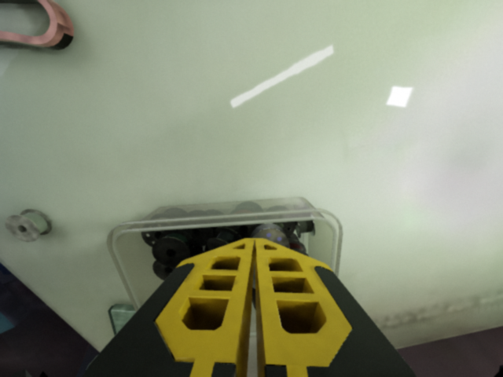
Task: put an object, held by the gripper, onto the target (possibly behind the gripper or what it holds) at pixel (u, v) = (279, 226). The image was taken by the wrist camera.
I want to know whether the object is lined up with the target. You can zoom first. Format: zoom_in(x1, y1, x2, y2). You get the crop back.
zoom_in(200, 170, 310, 280)
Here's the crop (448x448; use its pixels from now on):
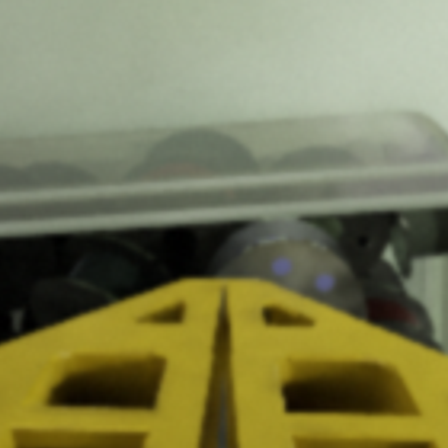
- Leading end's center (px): (279, 289)
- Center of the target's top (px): (324, 230)
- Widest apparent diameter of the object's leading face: 150 px
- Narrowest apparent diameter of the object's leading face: 141 px
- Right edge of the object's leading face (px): (353, 276)
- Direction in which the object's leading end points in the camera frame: [0.00, -0.14, 0.99]
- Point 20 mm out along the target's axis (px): (343, 314)
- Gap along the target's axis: 13.6 mm
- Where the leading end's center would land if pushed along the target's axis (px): (273, 235)

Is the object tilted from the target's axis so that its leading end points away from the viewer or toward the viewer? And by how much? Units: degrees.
13° away

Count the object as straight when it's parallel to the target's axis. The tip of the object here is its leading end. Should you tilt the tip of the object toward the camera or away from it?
toward
